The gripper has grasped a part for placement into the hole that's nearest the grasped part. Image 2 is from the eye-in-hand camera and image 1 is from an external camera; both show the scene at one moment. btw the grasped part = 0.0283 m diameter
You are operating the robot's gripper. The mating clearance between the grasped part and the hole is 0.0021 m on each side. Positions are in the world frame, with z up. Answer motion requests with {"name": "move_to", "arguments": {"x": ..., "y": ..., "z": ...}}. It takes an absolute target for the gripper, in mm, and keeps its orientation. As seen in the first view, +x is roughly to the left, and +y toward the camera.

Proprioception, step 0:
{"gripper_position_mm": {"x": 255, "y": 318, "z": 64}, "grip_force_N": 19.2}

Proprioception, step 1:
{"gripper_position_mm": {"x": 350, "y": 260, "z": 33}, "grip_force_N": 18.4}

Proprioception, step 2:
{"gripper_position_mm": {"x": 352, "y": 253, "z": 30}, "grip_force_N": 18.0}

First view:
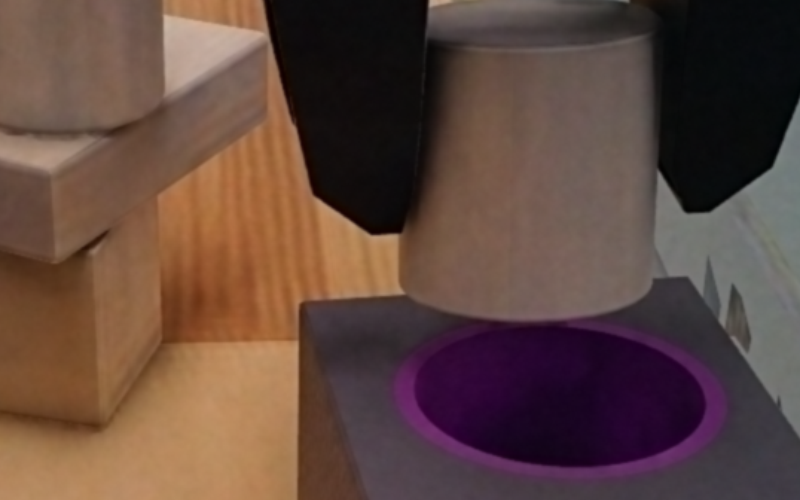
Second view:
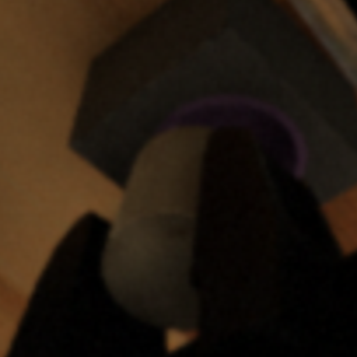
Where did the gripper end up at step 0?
{"x": 255, "y": 318, "z": 64}
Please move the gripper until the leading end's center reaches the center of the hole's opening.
{"name": "move_to", "arguments": {"x": 348, "y": 259, "z": 19}}
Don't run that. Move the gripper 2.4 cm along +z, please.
{"name": "move_to", "arguments": {"x": 352, "y": 253, "z": 54}}
